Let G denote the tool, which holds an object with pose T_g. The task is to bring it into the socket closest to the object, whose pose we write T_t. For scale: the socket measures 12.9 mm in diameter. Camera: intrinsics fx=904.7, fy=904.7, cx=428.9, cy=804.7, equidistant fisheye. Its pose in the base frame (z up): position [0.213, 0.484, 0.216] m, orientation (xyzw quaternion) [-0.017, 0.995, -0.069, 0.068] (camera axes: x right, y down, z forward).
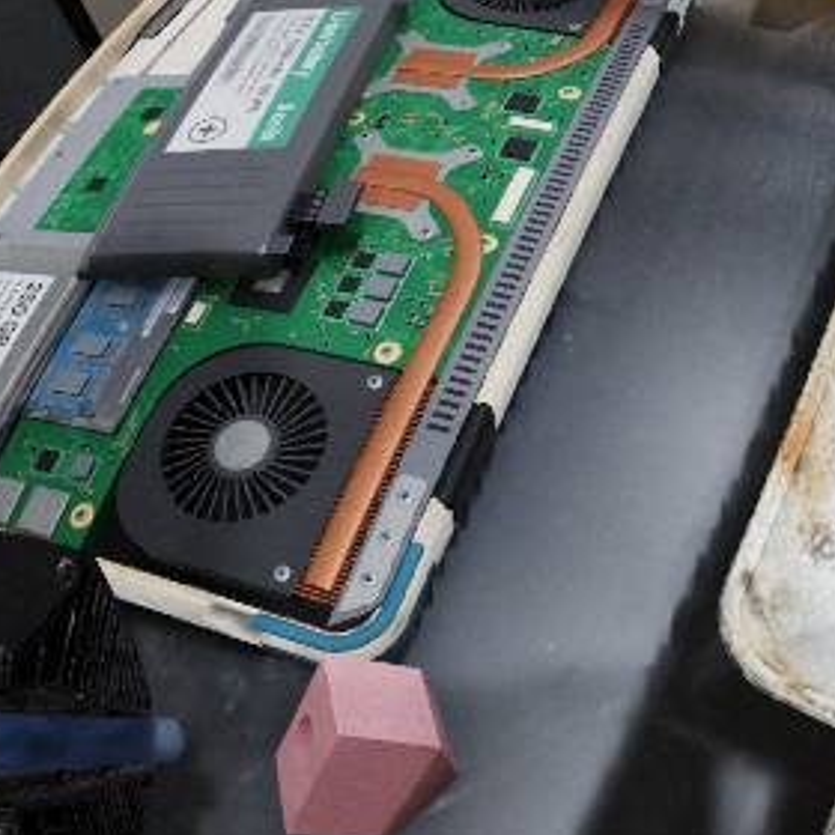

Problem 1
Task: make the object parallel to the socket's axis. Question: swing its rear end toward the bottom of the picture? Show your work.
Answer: Leading end at (183, 740)
30 mm back along its center line: (52, 741)
If it were straight, that would be at (52, 726)
The difference has a component of 15.2 px toward the bottom of the picture
At about 4.58 px/mm, that's 15.2 / 4.58 = 3.3 mm
Its rear end leans asin(3.3 / 30) = 6° that way, so its leading end points toward the top of the picture
Final answer: no
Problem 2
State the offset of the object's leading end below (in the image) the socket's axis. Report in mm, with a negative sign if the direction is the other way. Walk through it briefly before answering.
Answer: Leading end at (183, 740), socket at (302, 743)
Gap along the axis ≈ 26.0 mm
Pushed straight in, it lands at (290, 752)
Its miss has a component of 10.0 px toward the bottom of the picture
Scale that way ≈ 4.32 px/mm
Offset = 10.0 / 4.32 = 2.3 mm
Final answer: 2.3
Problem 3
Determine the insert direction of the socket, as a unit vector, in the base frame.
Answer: [-0.82, -0.01, -0.57]
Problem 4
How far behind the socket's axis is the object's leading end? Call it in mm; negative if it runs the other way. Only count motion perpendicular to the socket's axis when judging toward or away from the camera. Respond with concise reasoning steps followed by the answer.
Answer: Leading end at (183, 740), socket at (302, 743)
Gap along the axis ≈ 26.0 mm
Pushed straight in, it lands at (290, 752)
Its miss has a component of 10.9 px away from the viewer
Scale that way ≈ 1.33 px/mm
Offset = 10.9 / 1.33 = 8.2 mm
Final answer: 8.2
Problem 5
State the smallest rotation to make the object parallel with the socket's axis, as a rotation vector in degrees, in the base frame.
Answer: [4, 2, -6]
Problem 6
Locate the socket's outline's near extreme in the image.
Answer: (312, 744)
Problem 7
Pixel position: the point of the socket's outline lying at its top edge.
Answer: (306, 715)
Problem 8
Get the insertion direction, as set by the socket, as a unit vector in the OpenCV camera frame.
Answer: [0.89, 0.09, 0.45]
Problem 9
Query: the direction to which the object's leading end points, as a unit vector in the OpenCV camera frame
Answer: [0.87, -0.03, 0.49]
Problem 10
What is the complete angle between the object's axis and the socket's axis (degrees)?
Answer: 7
